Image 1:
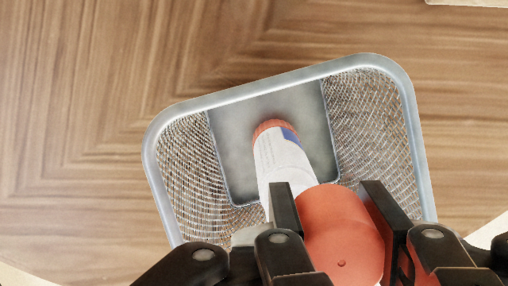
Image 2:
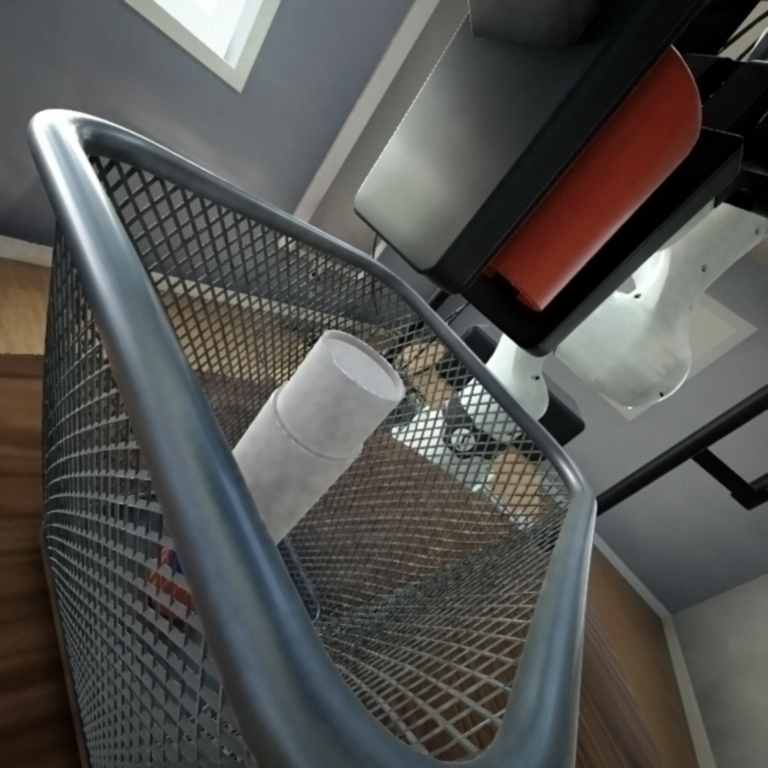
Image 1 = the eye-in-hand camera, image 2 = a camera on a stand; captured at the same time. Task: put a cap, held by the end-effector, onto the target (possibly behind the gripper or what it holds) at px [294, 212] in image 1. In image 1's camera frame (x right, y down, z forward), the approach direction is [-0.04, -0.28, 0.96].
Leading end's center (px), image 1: (325, 221)
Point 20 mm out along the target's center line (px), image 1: (301, 235)
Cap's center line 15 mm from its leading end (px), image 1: (334, 243)
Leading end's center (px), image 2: (474, 259)
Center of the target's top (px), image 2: (365, 363)
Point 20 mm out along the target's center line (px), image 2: (423, 292)
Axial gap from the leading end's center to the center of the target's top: 30 mm
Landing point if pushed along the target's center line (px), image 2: (364, 390)
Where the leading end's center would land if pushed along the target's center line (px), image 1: (311, 186)

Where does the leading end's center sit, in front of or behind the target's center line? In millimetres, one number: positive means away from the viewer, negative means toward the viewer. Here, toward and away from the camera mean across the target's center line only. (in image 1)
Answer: -8
